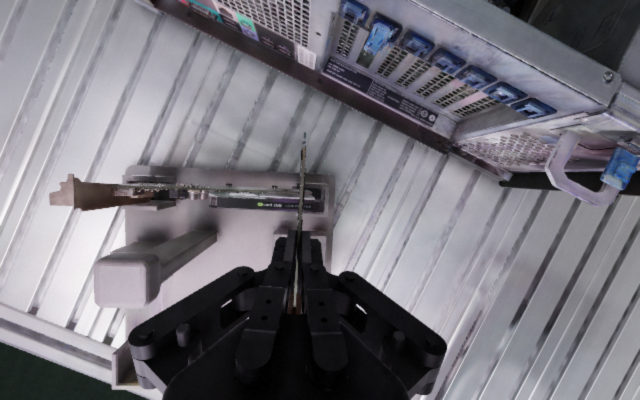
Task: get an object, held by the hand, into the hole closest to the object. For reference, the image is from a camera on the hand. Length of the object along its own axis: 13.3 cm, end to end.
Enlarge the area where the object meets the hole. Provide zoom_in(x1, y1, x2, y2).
zoom_in(210, 120, 460, 370)
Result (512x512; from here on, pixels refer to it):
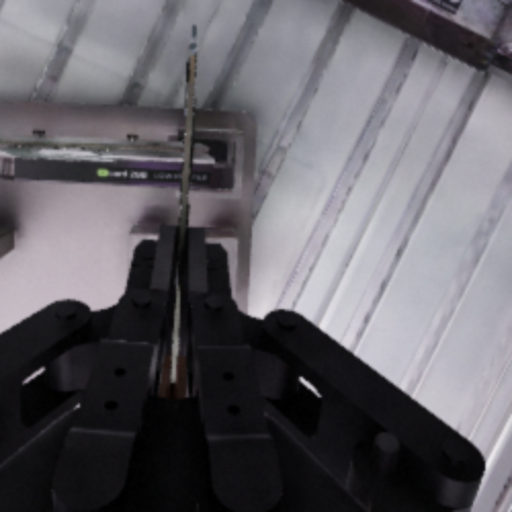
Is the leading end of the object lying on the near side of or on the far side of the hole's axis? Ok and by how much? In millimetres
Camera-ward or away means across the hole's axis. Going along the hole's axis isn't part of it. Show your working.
Leading end at (174, 347), hole at (172, 384)
Gap along the axis ≈ 23.6 mm
Pushed straight in, it lands at (172, 394)
Its miss has a component of 10.1 px to the near side
Scale that way ≈ 1.68 px/mm
Offset = 10.1 / 1.68 = 6.0 mm
=> 6.0 mm to the near side
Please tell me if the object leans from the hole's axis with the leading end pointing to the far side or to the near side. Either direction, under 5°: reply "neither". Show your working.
If it were straight, the object would be seen about 53° from end-on
It's seen about 34° from end-on
Its back end leans 53 - 34 = 19° to the near side, so its leading end points to the far side
=> Far side
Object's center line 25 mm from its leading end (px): (177, 308)
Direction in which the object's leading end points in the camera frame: [-0.09, 0.77, 0.63]
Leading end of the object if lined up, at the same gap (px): (174, 337)
